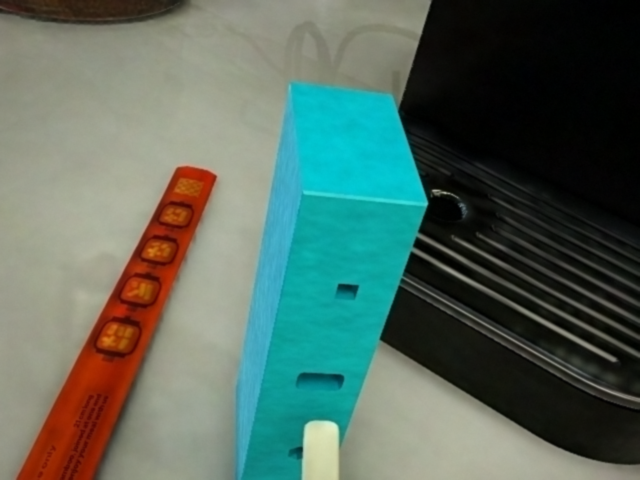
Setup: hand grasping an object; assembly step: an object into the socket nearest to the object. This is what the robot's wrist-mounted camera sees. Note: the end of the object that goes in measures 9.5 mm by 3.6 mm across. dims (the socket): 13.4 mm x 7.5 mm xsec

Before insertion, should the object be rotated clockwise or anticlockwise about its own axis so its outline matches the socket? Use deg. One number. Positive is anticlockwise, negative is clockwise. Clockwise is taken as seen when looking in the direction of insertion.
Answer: -10
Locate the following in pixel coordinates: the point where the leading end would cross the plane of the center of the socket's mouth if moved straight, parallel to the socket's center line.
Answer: (317, 383)
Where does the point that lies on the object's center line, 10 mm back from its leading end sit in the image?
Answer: (321, 456)
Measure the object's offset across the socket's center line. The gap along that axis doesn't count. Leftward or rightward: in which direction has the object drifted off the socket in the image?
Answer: Leftward
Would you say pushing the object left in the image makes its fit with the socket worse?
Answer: Yes
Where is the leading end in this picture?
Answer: (321, 422)
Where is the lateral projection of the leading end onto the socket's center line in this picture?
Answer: (324, 420)
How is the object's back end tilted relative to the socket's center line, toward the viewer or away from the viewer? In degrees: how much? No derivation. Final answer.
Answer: 2 deg away
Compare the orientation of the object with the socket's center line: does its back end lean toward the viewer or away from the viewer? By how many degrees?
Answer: 2 deg away
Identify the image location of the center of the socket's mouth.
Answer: (320, 381)
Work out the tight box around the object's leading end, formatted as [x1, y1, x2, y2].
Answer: [305, 418, 338, 426]
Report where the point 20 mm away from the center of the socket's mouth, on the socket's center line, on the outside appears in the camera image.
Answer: (326, 443)
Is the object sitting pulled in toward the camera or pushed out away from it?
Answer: Pushed out away from the camera, 0.8 mm.
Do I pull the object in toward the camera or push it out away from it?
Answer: Pull it in toward the camera, 0.8 mm.
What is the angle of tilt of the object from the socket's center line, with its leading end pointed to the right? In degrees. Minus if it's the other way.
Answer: 6
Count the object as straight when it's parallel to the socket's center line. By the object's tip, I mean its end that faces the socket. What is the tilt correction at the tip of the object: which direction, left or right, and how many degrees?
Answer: Left, 6°
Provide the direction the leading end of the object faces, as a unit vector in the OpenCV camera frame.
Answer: [0.02, -0.68, 0.73]
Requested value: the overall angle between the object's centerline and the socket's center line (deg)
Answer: 6
